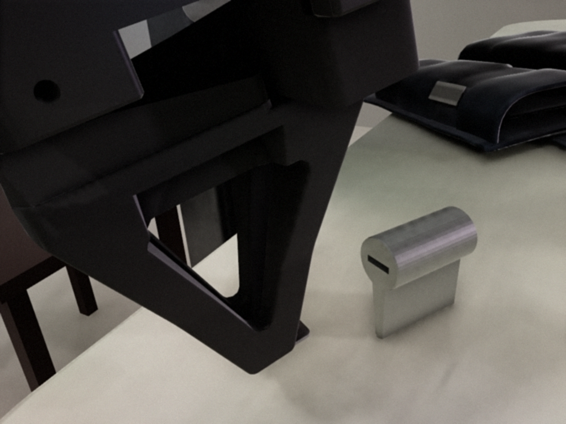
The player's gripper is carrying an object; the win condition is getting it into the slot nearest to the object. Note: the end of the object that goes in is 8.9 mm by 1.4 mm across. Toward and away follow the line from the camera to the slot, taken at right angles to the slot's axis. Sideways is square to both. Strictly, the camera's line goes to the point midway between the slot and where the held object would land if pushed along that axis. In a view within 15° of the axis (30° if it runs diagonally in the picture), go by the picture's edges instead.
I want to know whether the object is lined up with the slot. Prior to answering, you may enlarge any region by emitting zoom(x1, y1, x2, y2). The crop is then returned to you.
zoom(270, 230, 400, 360)
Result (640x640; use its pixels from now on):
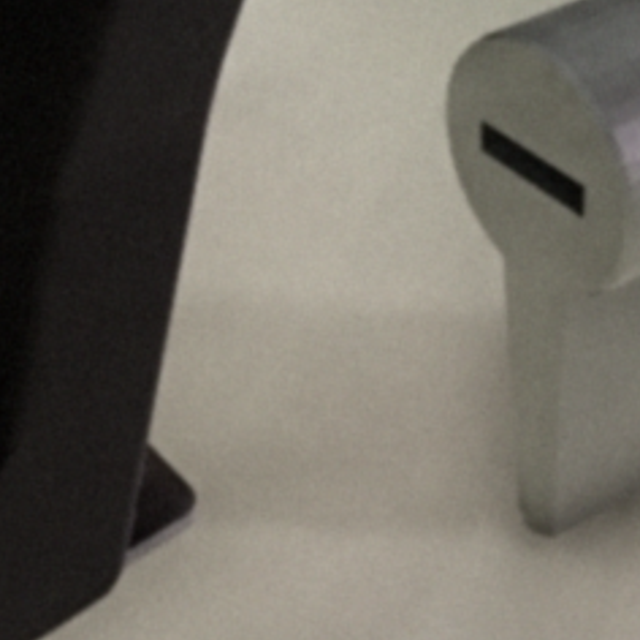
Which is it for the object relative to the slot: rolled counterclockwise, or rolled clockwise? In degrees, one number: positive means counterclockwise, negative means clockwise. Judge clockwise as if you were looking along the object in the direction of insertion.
-13
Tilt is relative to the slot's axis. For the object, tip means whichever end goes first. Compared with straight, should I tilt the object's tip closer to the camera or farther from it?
Farther from the camera.
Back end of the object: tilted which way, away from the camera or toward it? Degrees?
Away from the camera, 5°
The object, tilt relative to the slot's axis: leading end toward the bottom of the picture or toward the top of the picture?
Up
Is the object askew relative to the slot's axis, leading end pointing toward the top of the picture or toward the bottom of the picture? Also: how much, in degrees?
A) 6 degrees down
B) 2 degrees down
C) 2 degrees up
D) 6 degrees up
D
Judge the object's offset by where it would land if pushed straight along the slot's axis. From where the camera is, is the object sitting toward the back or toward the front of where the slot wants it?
back
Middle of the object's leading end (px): (164, 462)
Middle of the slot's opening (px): (531, 168)
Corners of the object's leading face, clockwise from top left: (124, 409), (205, 503), (206, 518), (125, 423)
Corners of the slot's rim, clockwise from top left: (481, 119), (584, 186), (583, 218), (481, 150)
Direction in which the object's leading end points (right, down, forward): [0.84, -0.40, 0.37]
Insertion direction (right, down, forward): [0.86, -0.29, 0.43]
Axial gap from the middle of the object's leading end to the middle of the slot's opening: 28.3 mm
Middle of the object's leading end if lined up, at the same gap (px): (151, 329)
